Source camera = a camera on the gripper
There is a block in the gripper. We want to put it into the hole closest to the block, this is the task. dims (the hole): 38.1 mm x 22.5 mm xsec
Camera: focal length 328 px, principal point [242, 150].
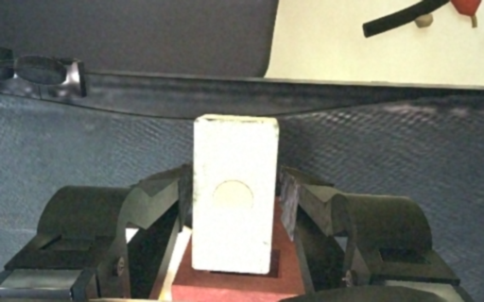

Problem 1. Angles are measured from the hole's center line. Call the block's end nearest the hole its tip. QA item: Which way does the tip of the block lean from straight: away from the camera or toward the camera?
The tip leans 8.4° toward the camera.
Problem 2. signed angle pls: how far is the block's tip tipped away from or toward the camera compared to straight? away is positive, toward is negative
-8.4°
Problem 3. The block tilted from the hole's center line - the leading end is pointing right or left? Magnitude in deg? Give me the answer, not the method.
0.5 deg right
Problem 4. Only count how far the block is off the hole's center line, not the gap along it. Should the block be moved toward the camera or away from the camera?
away from the camera
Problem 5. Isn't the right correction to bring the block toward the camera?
No
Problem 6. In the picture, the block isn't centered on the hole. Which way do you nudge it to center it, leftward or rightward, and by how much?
Rightward, 5.7 mm
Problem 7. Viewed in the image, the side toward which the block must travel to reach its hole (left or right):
Right
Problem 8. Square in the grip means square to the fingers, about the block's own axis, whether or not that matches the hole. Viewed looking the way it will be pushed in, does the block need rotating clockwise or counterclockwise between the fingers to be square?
counterclockwise
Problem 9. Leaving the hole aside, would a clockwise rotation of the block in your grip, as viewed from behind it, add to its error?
Yes
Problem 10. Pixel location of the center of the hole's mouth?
[243, 260]
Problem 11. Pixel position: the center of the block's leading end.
[232, 260]
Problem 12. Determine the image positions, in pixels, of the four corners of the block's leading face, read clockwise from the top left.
[200, 248], [268, 252], [269, 274], [191, 269]
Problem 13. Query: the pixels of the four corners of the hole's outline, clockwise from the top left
[210, 244], [280, 249], [282, 278], [202, 272]
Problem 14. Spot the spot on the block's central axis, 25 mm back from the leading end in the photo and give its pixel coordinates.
[233, 212]
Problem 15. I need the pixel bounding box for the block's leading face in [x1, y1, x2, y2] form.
[191, 248, 269, 274]
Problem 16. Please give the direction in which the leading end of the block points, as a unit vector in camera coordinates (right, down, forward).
[-0.03, 0.98, 0.19]
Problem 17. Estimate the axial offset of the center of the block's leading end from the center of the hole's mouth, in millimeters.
3.4
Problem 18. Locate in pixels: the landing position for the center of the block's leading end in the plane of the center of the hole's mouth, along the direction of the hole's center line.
[232, 266]
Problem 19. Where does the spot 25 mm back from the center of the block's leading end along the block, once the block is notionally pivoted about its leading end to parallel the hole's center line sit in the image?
[233, 216]
